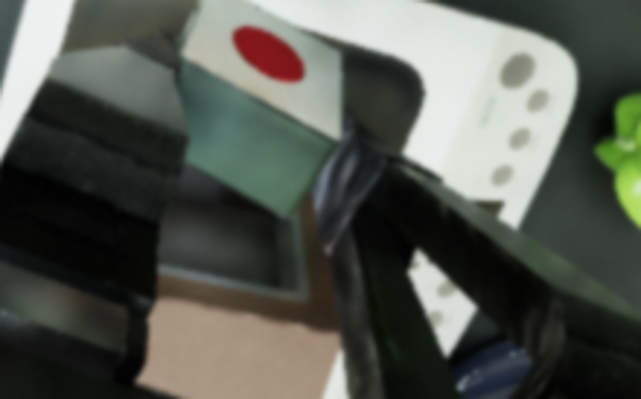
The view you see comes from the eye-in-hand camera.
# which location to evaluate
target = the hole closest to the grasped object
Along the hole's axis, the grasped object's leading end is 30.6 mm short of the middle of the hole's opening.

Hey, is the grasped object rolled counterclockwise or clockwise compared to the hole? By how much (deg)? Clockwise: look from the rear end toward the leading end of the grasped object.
9 degrees clockwise
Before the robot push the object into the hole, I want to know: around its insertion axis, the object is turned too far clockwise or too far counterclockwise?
Too far clockwise
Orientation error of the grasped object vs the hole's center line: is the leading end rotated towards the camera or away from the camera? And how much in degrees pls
1 degree away
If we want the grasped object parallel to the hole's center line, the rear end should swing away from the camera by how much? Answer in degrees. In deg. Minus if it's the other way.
1
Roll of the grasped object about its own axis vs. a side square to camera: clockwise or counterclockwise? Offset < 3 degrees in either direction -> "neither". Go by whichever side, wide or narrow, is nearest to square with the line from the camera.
counterclockwise
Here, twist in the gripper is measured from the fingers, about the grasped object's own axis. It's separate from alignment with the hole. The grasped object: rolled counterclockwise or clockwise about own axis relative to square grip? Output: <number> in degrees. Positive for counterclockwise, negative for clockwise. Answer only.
-9
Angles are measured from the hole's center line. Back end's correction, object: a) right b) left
b
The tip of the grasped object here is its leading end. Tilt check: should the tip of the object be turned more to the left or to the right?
right
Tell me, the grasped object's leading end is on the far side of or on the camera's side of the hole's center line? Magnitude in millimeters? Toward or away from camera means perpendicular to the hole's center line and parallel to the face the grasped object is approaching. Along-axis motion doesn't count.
9.2 mm to the camera's side
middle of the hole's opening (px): [219, 214]
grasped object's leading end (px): [225, 126]
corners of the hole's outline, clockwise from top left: [153, 148], [286, 177], [299, 293], [136, 259]
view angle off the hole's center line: 50 degrees
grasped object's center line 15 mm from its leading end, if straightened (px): [241, 70]
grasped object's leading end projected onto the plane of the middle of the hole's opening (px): [195, 234]
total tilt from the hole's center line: 13 degrees
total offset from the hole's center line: 10.2 mm
